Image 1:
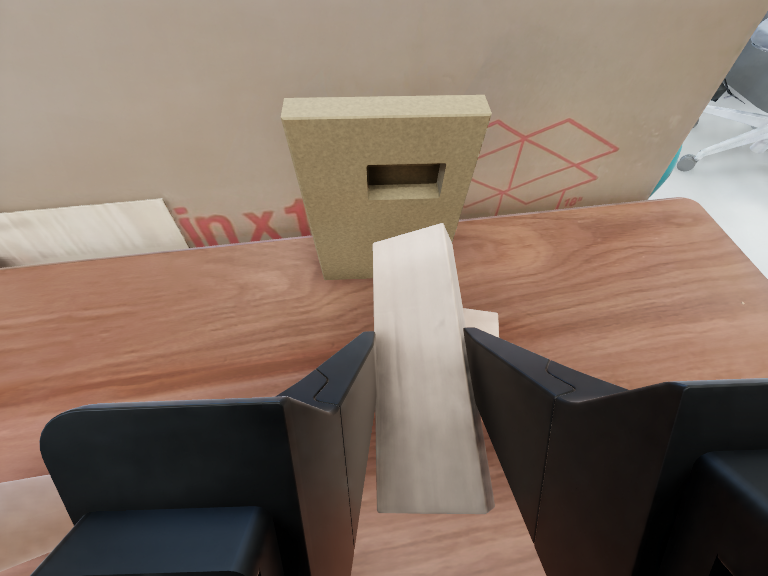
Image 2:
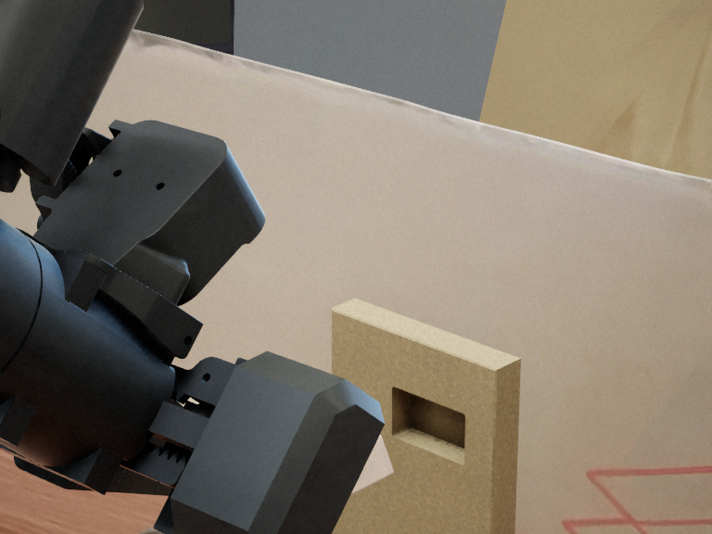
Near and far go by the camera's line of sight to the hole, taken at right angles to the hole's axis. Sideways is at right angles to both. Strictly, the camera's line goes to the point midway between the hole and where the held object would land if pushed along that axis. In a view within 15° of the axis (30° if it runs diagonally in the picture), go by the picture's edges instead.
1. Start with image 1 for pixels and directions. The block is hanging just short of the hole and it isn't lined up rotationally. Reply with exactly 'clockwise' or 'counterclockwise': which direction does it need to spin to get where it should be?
clockwise

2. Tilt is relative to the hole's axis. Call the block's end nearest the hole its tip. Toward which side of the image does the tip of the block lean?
Right

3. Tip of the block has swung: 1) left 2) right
2

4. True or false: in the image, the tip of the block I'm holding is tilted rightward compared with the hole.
True
